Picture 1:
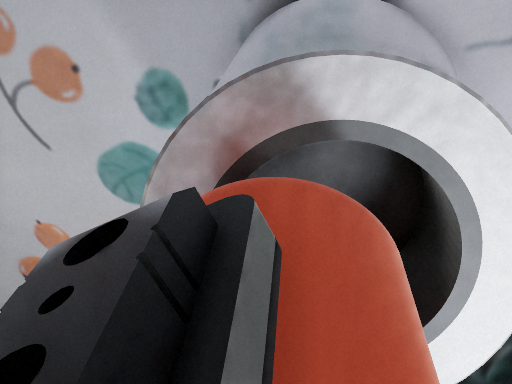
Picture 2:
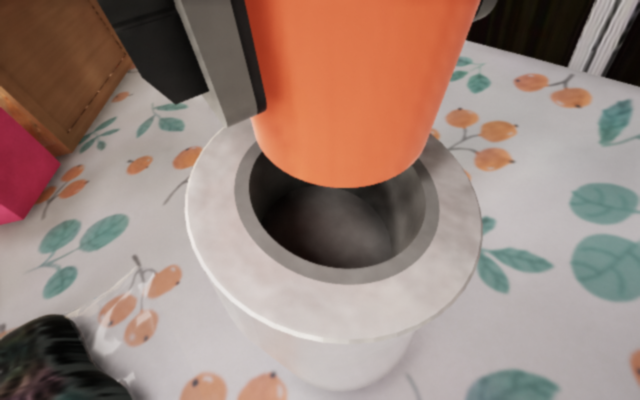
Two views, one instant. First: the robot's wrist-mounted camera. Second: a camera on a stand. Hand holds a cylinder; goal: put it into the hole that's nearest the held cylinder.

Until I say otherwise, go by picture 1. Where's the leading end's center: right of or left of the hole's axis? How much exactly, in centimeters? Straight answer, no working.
1.14 cm left
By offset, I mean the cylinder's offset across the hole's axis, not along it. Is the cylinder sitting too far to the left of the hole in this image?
Yes
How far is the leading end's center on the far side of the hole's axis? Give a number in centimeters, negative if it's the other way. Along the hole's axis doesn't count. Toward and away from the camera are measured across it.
-0.06
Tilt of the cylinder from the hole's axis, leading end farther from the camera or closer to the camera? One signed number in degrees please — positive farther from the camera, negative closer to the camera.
-7
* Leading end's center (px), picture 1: [273, 287]
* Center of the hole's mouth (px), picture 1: [334, 258]
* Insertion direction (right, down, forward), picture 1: [0.09, -0.34, 0.94]
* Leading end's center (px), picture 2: [339, 122]
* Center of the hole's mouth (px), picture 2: [338, 184]
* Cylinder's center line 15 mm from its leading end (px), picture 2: [341, 69]
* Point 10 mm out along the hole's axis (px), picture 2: [344, 159]
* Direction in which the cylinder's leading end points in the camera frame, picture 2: [0.02, 0.55, 0.83]
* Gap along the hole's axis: 1.20 cm
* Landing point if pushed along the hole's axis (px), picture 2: [333, 153]
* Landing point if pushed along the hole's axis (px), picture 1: [276, 256]
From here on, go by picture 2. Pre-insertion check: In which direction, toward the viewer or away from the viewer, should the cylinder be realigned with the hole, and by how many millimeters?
Toward the viewer, 10.9 mm
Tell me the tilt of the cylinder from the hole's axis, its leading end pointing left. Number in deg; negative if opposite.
-7
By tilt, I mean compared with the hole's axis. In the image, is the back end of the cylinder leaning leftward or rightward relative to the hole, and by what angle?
Leftward, 7°
